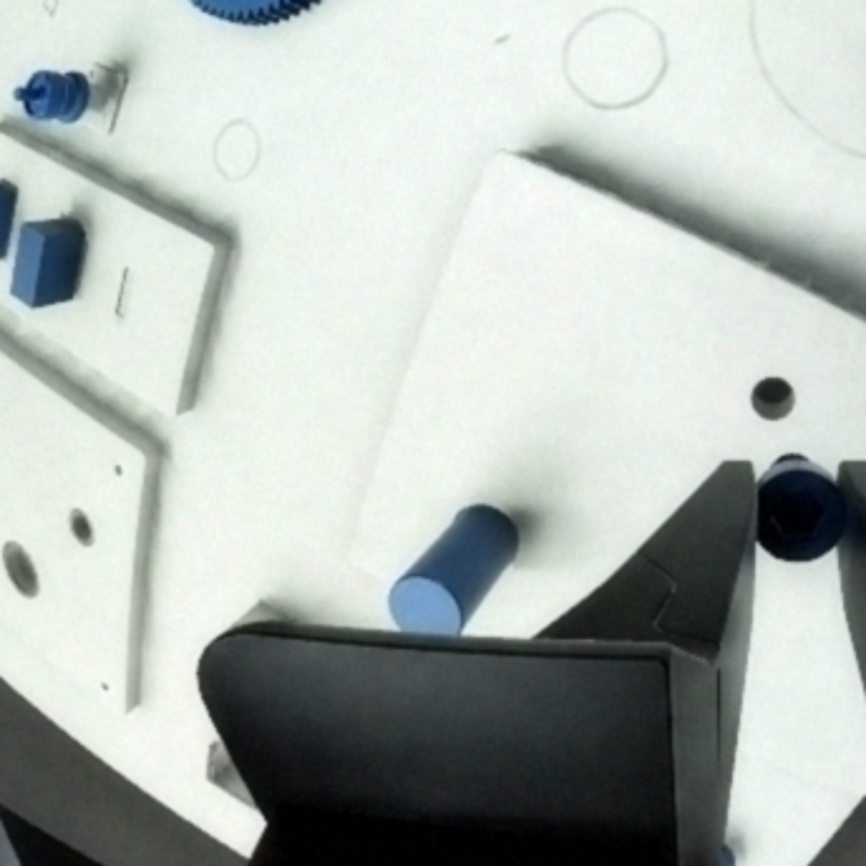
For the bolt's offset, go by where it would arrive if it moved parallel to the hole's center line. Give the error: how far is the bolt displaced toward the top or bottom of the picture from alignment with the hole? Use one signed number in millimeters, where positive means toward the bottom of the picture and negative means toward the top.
+5.3 mm
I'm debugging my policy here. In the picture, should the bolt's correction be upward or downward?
Upward
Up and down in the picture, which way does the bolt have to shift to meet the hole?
Up
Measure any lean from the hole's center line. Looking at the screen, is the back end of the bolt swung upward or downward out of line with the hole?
upward
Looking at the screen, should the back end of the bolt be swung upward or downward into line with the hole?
downward
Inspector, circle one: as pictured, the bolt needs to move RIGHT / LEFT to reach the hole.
Left
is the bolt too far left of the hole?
no
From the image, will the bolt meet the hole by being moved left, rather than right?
Yes
